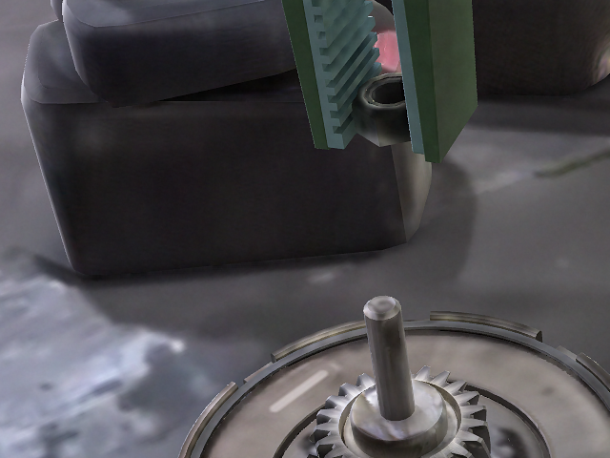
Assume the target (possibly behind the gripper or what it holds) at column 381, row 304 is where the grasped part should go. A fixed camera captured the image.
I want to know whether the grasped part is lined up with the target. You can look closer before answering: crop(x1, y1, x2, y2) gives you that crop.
crop(250, 30, 590, 370)
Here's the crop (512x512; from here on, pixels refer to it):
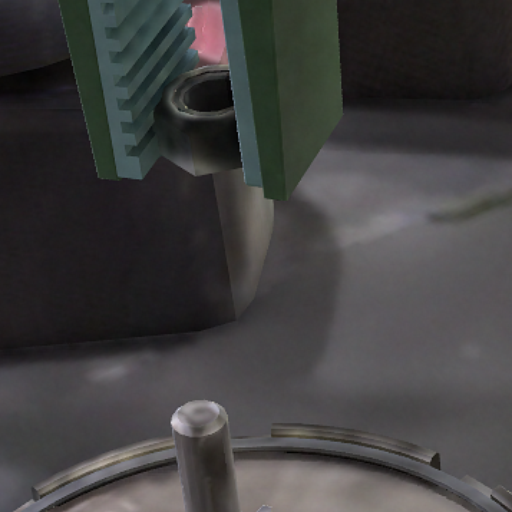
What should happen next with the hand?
Shift the grasped part 9.4 mm left and 2.4 mm away from the camera. Then slide it straight on.
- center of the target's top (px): [198, 413]
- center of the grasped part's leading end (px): [220, 140]
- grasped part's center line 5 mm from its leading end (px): [216, 112]
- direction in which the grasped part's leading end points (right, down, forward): [0.15, 0.80, 0.58]
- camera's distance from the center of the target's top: 44.3 cm
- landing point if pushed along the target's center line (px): [257, 414]
